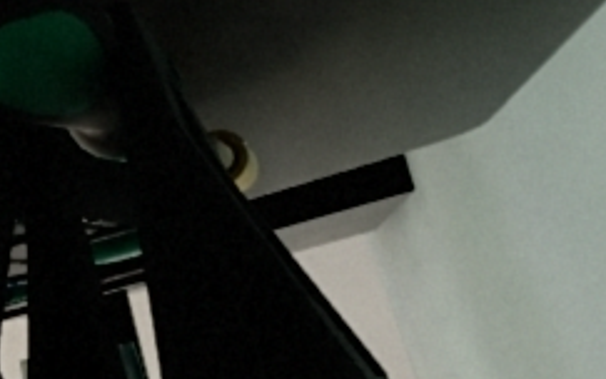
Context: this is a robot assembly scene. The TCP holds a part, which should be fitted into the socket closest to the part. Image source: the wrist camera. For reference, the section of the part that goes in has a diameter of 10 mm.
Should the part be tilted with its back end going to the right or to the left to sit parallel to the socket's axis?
right
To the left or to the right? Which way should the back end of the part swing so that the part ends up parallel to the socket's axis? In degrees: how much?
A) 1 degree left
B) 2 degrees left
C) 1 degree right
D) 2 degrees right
D
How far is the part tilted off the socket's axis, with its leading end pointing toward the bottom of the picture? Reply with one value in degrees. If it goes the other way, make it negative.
-1
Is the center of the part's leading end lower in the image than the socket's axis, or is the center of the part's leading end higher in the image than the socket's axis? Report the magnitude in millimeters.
1 mm lower
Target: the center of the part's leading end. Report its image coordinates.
(219, 157)
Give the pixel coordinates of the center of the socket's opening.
(219, 157)
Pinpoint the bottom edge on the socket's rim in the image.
(220, 174)
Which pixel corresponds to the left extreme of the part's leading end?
(206, 158)
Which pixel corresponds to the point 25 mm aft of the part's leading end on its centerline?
(204, 148)
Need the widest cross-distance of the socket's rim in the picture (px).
33
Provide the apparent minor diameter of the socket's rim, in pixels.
33
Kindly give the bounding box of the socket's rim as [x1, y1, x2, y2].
[203, 140, 236, 173]
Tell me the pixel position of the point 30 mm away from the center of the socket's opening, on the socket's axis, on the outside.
(204, 144)
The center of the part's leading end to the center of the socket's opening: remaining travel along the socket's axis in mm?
Can't tell exactly when looking along the axis: about 0 to 22 mm. A look from the side would help.
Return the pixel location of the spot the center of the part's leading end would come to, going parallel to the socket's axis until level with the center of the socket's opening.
(222, 160)
